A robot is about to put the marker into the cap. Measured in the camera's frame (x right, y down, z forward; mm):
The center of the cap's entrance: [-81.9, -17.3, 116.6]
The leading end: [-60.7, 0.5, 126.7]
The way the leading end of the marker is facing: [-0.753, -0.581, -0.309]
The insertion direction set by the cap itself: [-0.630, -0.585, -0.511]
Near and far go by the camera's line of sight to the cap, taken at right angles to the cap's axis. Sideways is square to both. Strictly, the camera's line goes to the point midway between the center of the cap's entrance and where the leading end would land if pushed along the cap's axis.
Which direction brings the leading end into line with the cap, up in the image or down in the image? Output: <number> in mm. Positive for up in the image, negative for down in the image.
0.3
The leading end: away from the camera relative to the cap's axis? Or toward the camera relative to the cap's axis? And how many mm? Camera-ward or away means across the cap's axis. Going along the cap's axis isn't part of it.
toward, 5.6 mm
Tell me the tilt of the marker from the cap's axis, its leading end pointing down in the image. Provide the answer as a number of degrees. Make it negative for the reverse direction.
1
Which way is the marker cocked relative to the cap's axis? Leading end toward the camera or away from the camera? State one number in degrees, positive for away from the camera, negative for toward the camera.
14
